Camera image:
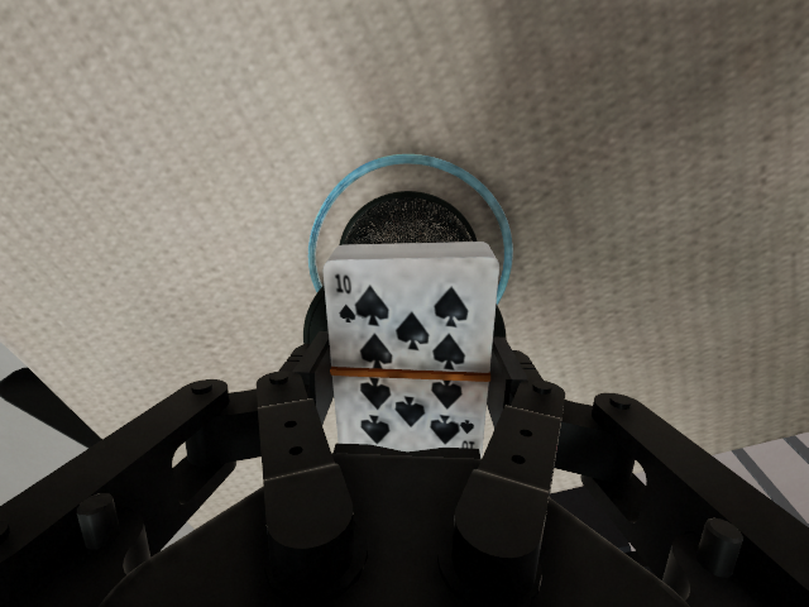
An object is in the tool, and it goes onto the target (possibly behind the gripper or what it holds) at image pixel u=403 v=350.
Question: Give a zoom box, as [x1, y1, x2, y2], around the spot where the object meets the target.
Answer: [190, 120, 610, 540]
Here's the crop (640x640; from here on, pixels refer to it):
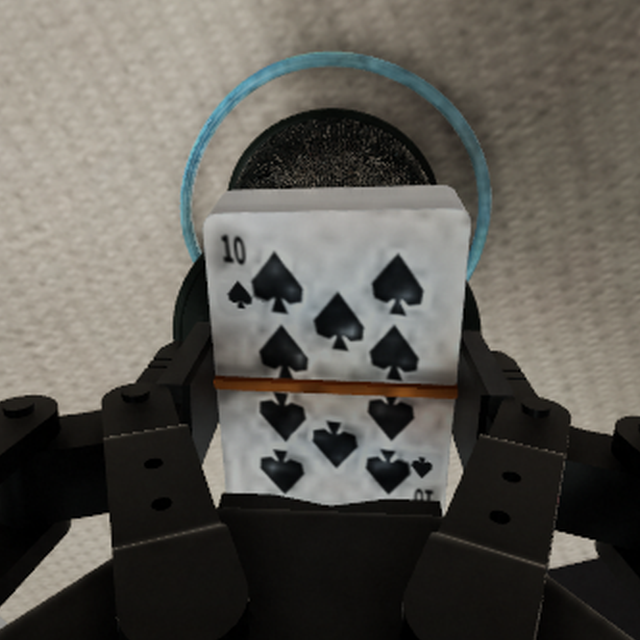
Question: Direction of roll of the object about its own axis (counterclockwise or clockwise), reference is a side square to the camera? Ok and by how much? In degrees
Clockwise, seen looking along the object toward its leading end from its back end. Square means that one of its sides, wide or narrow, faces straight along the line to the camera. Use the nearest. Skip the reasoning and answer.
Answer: Counterclockwise, 3°
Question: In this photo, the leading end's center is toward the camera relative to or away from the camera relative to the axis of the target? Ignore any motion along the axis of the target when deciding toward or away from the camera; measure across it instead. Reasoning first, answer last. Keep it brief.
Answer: Leading end at (337,347), target at (325,350)
Gap along the axis ≈ 9.0 mm
Pushed straight on, it lands at (338,327)
Its miss has a component of 23.5 px toward the camera
Scale that way ≈ 3.07 px/mm
Offset = 23.5 / 3.07 = 7.7 mm
=> Toward
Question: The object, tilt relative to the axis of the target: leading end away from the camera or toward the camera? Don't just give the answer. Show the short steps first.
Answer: If it were straight, the object would be seen about 35° from end-on
It's seen about 30° from end-on
Its back end leans 35 - 30 = 5° toward the camera, so its leading end points away from the camera
=> Away
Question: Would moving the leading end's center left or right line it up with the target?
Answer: Left
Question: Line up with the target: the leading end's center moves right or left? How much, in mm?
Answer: Left, 3.2 mm
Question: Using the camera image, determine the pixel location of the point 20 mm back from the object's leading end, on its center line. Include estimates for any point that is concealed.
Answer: (336,391)
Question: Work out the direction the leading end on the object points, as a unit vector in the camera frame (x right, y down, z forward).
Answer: [0.04, -0.40, 0.91]
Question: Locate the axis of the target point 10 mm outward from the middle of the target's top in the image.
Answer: (323,372)
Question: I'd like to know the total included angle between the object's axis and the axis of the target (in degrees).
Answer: 5°
